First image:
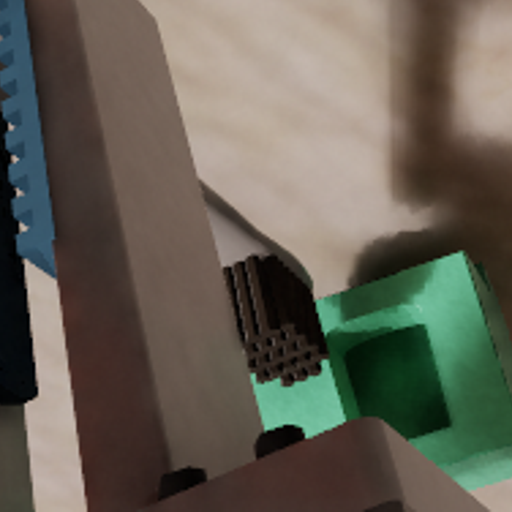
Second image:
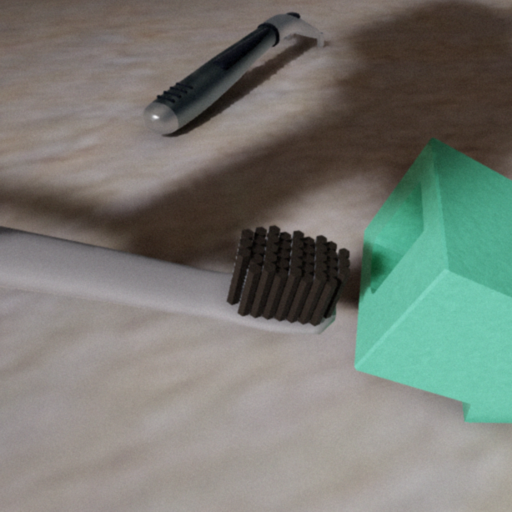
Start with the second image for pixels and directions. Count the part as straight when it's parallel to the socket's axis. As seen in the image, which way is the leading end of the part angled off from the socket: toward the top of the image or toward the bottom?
top

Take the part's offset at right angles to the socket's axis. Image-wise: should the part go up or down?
Up

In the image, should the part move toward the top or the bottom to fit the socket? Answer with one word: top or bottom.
top

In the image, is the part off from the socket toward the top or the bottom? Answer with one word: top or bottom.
bottom

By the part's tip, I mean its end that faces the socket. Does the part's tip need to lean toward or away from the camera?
It needs to lean away from the camera.

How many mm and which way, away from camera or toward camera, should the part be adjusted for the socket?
2.6 mm away from the camera.

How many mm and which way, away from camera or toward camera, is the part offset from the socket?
2.6 mm toward the camera.
